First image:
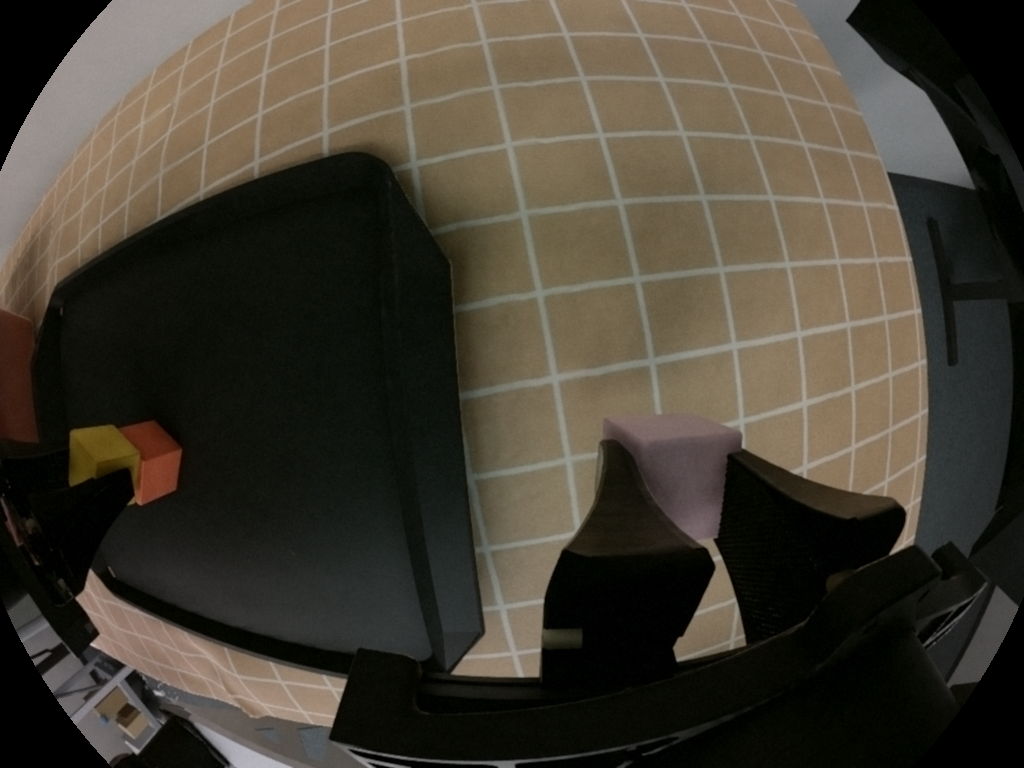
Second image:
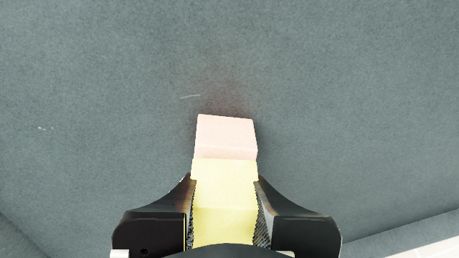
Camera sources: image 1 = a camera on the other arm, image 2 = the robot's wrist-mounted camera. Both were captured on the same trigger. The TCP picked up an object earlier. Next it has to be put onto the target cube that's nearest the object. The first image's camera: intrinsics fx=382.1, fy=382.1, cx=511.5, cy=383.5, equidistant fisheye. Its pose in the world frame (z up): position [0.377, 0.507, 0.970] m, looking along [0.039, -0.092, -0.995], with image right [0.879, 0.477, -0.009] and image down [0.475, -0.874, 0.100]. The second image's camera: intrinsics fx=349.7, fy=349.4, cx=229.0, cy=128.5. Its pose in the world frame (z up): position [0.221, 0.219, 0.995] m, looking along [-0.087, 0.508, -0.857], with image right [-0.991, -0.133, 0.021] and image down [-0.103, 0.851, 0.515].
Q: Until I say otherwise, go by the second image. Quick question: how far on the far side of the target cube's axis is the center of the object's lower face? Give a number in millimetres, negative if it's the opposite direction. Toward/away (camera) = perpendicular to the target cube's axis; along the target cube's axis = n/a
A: 4
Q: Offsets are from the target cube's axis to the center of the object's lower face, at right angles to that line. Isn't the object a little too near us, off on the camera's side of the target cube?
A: No
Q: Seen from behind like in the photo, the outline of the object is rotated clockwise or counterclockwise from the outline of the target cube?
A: counterclockwise
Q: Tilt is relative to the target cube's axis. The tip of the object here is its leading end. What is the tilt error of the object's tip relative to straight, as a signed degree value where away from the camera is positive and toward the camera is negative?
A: -6°
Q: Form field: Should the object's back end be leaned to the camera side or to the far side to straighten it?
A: The back end should be leaned 6° to the camera side.
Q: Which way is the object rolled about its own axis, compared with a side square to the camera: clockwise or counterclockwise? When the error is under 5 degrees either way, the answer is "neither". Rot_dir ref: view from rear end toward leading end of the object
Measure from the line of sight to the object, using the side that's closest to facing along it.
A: neither
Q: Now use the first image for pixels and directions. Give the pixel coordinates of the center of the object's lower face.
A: [123, 463]
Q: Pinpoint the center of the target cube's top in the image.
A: [126, 467]
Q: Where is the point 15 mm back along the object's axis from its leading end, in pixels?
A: [105, 467]
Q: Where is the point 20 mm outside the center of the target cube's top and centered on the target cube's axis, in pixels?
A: [102, 476]
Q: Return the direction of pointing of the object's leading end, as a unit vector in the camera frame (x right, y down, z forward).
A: [-0.04, -0.01, 1.00]
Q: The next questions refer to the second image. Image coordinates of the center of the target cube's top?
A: [223, 172]
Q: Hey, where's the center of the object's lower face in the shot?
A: [223, 180]
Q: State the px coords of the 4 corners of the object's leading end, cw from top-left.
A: [192, 156], [256, 159], [250, 202], [192, 200]
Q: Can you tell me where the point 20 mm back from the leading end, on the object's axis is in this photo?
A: [222, 208]
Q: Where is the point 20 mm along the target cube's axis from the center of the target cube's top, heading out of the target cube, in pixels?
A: [223, 196]
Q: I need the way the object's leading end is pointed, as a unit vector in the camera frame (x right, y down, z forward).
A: [-0.01, -0.60, 0.80]
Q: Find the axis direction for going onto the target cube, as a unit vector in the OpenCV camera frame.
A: [-0.02, -0.51, 0.86]
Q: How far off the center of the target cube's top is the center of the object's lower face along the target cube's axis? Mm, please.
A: 3 mm
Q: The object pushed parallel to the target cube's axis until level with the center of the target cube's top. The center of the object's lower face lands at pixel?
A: [222, 177]
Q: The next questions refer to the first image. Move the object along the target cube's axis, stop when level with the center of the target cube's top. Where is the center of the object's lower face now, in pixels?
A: [126, 462]
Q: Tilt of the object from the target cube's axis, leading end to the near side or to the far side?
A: far side
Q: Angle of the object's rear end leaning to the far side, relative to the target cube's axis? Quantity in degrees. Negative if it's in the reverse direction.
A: -4
